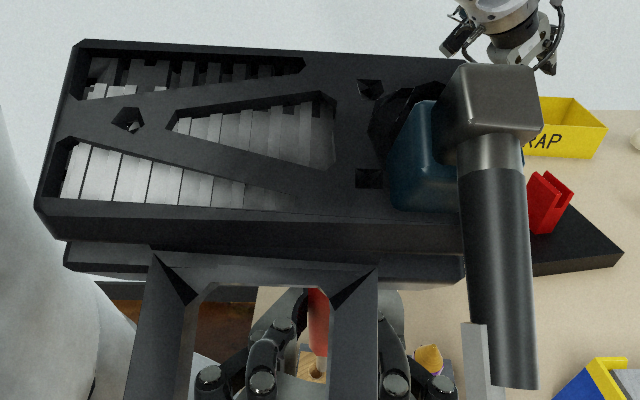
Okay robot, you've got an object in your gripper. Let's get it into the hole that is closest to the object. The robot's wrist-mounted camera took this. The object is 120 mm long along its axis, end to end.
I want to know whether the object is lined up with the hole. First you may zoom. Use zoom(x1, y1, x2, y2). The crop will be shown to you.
zoom(270, 300, 370, 400)
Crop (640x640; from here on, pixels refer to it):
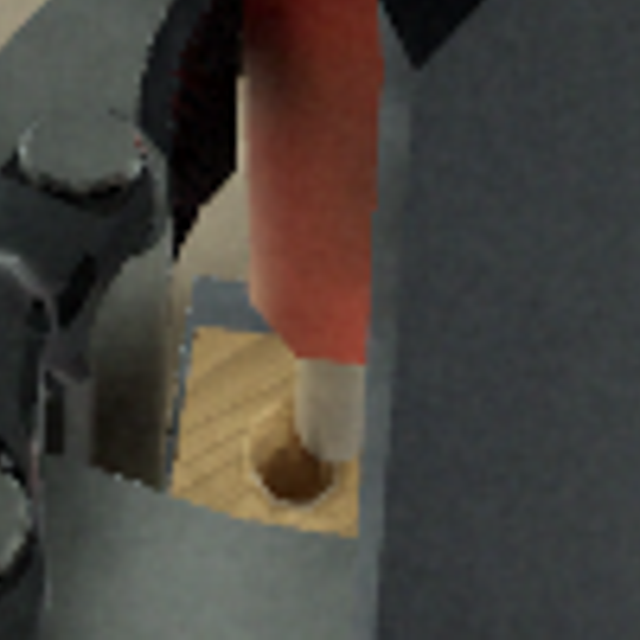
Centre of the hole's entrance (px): (296,454)
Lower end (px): (334,425)
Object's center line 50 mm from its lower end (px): (343,231)
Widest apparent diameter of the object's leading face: 78 px
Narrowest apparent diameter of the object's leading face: 74 px
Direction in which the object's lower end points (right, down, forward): [-0.01, 0.72, 0.70]
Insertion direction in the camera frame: [-0.01, 0.78, 0.63]
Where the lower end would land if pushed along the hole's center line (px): (331,524)
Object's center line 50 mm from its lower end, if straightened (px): (340,188)
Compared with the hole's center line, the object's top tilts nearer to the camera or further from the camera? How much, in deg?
Nearer, 5°
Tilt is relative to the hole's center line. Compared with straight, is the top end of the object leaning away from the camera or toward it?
Toward
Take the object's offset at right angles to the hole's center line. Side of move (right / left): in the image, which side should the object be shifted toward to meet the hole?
Left
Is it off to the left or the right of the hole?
right
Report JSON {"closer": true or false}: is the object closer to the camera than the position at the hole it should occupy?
{"closer": true}
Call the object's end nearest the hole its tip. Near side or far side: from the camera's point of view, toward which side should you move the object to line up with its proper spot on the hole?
Far side
